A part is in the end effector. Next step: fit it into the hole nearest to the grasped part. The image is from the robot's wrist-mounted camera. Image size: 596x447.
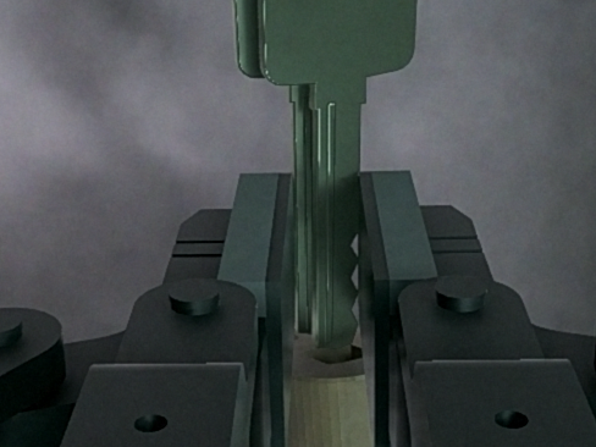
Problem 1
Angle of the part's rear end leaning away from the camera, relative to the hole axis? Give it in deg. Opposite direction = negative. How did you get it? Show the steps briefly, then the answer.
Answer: If it were straight, the part would be seen about 71° from end-on
It's seen about 56° from end-on
Its rear end leans 71 - 56 = 15° closer to the camera, so its leading end points farther from the camera
Answer: -15
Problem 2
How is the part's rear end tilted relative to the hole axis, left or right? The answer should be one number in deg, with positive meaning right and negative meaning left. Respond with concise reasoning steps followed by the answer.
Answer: Leading end at (324, 340)
30 mm back along its center line: (323, 145)
If it were straight, that would be at (308, 129)
The difference has a component of 14.5 px right
At about 7.58 px/mm, that's 14.5 / 7.58 = 1.9 mm
Its rear end leans asin(1.9 / 30) = 4° that way, so its leading end points left
Answer: 4
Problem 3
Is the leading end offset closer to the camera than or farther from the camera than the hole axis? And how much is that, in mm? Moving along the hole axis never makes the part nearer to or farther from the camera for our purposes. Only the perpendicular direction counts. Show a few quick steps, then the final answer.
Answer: Leading end at (324, 340), hole at (338, 353)
Gap along the axis ≈ 2.1 mm
Pushed straight in, it lands at (325, 354)
Its miss has a component of 0.2 px farther from the camera
Scale that way ≈ 2.43 px/mm
Offset = 0.2 / 2.43 = 0.1 mm
Answer: farther, 0.1 mm
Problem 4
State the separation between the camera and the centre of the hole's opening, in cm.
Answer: 17.1 cm
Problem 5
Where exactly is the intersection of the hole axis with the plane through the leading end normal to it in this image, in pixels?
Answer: (337, 339)
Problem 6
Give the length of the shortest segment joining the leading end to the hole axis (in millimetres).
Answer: 1.8 mm
